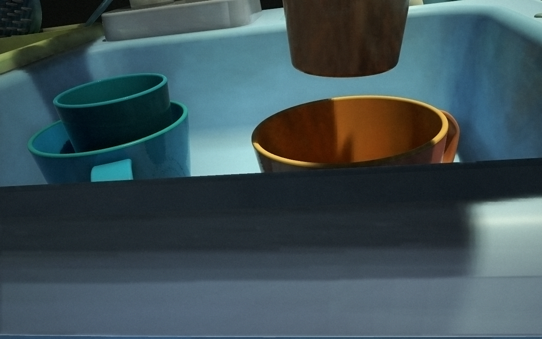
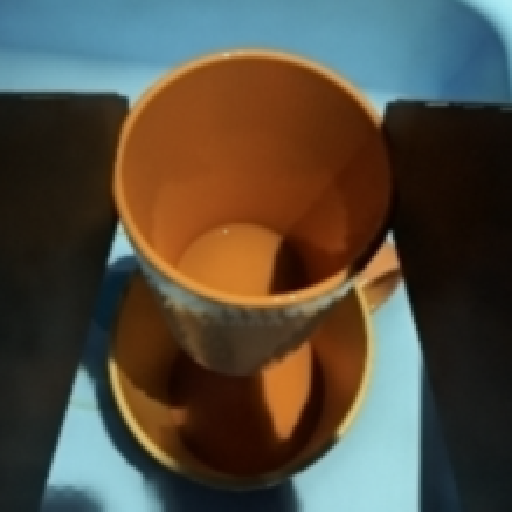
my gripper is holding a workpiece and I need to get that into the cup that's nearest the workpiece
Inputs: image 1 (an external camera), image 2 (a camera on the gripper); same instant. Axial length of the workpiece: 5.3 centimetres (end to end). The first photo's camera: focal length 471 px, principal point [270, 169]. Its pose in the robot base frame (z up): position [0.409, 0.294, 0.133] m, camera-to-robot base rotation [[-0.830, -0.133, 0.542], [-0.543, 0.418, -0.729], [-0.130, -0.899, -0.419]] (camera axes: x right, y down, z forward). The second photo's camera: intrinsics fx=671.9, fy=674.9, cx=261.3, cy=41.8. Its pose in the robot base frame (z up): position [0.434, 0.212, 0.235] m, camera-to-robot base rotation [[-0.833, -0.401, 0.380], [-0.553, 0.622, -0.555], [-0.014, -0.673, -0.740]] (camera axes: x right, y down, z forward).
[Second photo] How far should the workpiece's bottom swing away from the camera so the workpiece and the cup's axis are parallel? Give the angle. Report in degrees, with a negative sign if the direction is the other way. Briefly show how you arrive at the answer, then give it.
Bottom at [240, 295]
50 mm back along its center line: [256, 168]
If it were straight, that would be at [228, 159]
The difference has a component of 11.1 px nearer to the camera
At about 5.95 px/mm, that's 11.1 / 5.95 = 1.9 mm
Its back end leans asin(1.9 / 50) = 2° that way, so its bottom points further from the camera
Answer: -2
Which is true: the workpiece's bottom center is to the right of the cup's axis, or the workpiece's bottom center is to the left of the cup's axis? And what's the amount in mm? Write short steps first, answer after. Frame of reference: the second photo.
Bottom at [240, 295], cup at [240, 330]
Gap along the axis ≈ 18.2 mm
Pushed straight in, it lands at [243, 328]
Its miss has a component of 3.2 px to the right
Scale that way ≈ 4.54 px/mm
Offset = 3.2 / 4.54 = 0.7 mm
Answer: 0.7 mm right
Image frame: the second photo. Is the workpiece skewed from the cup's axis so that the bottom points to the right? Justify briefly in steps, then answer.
Bottom at [240, 295]
50 mm back along its center line: [256, 168]
If it were straight, that would be at [228, 159]
The difference has a component of 27.2 px to the right
At about 6.89 px/mm, that's 27.2 / 6.89 = 3.9 mm
Its back end leans asin(3.9 / 50) = 4° that way, so its bottom points to the left
Answer: No
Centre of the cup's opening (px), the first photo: [345, 124]
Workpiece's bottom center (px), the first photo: [343, 64]
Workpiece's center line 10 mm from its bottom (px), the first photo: [344, 28]
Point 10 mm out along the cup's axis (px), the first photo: [343, 92]
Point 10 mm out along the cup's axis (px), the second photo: [239, 313]
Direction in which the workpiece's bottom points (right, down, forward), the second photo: [-0.07, 0.65, 0.76]
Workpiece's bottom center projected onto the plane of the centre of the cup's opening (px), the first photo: [347, 123]
